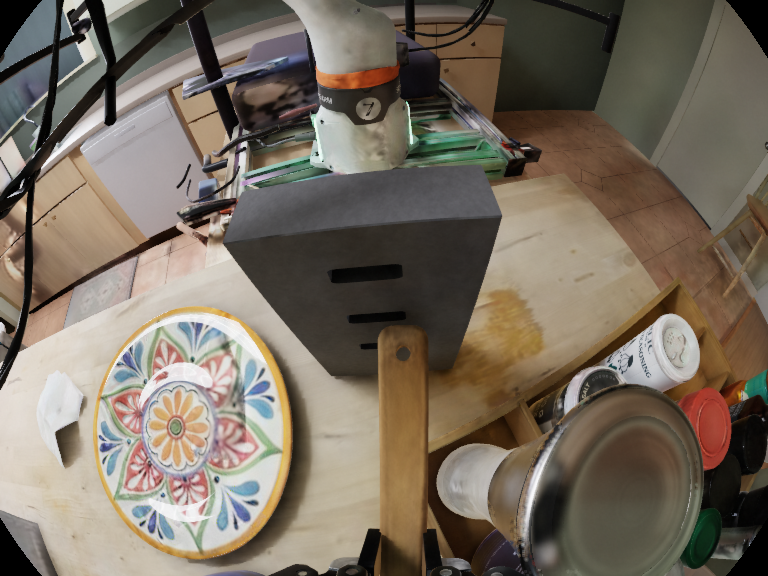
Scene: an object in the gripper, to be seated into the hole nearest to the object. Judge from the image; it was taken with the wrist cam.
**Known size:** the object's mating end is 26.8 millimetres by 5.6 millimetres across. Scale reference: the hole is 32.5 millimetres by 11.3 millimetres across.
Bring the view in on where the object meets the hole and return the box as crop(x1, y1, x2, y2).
crop(250, 270, 470, 490)
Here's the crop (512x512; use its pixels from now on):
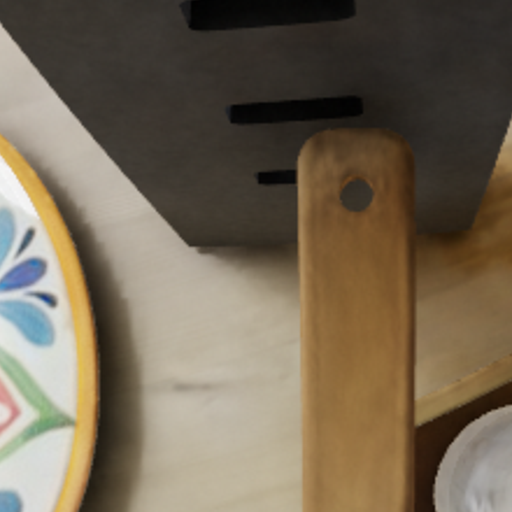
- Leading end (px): (355, 131)
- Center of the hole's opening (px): (294, 111)
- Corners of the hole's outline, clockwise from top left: (222, 105), (361, 95), (363, 116), (231, 125)
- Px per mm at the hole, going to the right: 4.2
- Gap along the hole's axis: 6.4 mm
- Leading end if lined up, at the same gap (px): (295, 135)
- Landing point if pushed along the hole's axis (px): (354, 107)
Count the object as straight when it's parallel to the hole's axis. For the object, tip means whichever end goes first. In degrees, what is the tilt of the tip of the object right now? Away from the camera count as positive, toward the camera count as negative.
-8°
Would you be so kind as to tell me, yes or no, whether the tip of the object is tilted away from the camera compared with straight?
No
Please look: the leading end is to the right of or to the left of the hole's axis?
Right
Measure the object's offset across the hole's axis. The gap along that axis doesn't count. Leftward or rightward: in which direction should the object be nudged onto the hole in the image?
Leftward
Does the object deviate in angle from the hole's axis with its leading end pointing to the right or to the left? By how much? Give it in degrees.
3 degrees right
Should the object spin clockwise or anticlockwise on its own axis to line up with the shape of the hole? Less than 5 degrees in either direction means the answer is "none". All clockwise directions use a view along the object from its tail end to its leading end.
none
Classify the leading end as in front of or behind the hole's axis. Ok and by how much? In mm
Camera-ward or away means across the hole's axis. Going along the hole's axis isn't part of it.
0.6 mm in front
